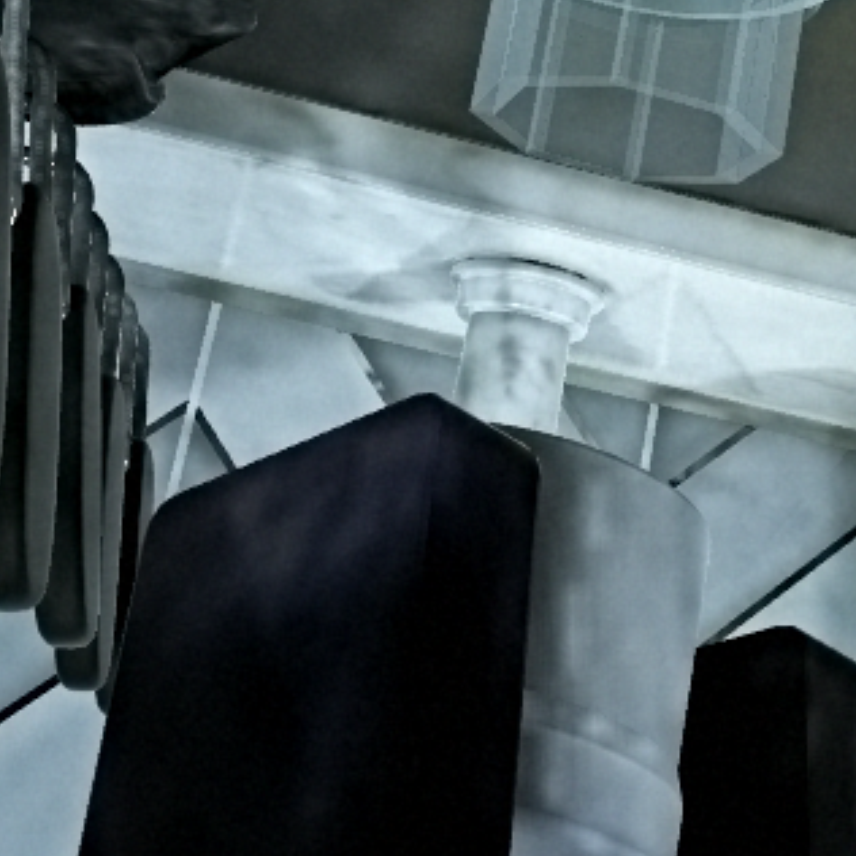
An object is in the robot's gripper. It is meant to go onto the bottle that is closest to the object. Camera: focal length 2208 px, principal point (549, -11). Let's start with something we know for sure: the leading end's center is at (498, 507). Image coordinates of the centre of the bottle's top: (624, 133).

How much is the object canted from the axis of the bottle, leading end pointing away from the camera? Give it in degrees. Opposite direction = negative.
+12
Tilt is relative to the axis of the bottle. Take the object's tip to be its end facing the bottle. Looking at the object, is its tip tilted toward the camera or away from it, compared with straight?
away
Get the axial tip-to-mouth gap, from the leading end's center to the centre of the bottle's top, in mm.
22 mm
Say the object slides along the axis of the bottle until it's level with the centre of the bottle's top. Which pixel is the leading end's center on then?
(567, 125)
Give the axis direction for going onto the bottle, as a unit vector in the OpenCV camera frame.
[0.17, -0.91, 0.38]
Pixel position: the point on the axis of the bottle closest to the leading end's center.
(559, 517)
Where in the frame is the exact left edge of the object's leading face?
(288, 470)
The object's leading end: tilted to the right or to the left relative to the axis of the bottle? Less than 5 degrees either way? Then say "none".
none
